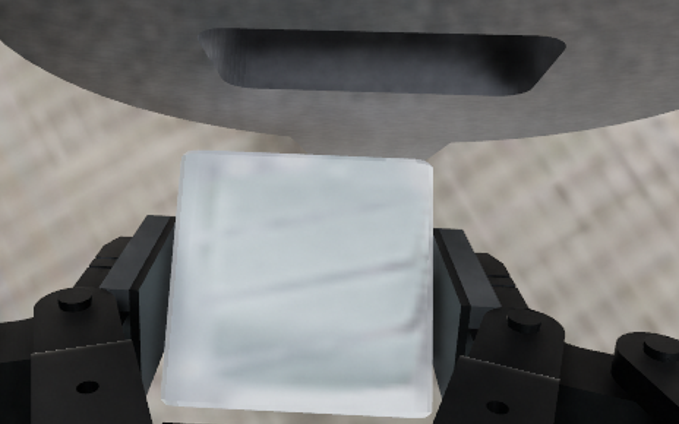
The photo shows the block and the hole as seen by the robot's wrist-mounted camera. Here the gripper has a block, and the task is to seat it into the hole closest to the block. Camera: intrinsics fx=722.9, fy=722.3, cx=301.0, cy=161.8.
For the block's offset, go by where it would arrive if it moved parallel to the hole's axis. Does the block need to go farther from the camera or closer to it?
Closer to the camera, by 36.4 mm.
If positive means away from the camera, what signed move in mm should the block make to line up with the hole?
-36.4 mm
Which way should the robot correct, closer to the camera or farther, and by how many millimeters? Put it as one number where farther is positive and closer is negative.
-36.4 mm
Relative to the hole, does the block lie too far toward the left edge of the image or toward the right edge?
It lies too far toward the left edge.
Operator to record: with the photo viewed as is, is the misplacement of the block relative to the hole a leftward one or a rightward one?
Leftward
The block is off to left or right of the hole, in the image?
Left
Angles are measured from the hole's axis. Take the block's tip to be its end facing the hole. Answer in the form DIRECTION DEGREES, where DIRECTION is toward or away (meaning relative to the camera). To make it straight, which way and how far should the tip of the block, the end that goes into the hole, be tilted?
toward 3
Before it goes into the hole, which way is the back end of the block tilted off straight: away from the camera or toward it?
The back end is tilted 3° toward the camera.
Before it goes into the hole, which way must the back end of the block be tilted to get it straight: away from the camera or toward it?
The back end must be tilted 3° away from the camera.
